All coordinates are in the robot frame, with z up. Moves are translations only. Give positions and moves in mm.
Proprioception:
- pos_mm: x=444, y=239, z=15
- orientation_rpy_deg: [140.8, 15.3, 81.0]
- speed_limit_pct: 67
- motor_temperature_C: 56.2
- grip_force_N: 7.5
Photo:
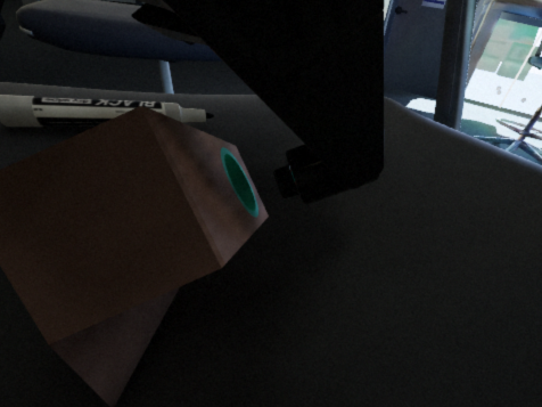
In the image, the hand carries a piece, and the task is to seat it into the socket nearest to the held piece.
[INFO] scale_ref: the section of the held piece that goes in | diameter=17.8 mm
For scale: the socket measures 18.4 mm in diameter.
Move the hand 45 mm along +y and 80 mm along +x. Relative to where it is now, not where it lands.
x=80, y=45, z=0
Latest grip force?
7.5 N
